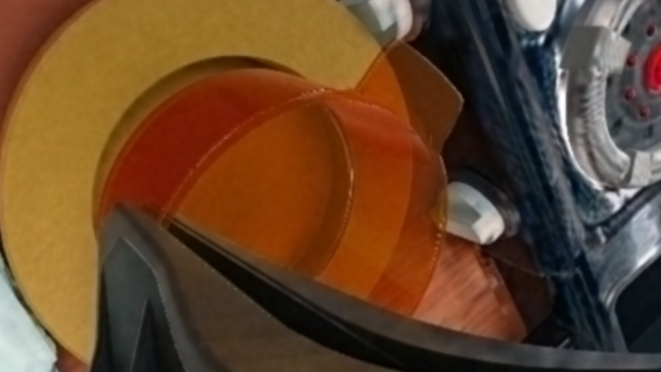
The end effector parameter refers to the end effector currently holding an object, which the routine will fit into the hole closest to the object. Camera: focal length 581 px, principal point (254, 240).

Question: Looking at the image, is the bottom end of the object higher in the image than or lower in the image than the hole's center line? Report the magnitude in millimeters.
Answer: 1 mm higher
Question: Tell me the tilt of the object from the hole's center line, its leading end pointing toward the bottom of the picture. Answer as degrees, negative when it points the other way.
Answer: -7
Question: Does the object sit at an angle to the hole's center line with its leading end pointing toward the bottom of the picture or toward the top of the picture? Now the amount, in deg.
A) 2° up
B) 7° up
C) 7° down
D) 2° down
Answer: B
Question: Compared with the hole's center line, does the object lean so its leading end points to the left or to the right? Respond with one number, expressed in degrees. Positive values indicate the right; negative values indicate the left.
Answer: -7
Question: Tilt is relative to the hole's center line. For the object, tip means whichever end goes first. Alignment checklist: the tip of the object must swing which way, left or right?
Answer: right
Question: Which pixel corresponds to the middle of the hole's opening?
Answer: (235, 202)
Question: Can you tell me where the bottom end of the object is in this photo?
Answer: (238, 215)
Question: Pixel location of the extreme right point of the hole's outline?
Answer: (354, 187)
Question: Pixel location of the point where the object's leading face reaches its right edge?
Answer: (352, 194)
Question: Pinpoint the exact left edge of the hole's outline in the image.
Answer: (92, 219)
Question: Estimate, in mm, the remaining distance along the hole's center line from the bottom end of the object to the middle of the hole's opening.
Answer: 15 mm
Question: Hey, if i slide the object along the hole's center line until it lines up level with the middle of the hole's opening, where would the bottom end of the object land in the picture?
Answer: (220, 202)
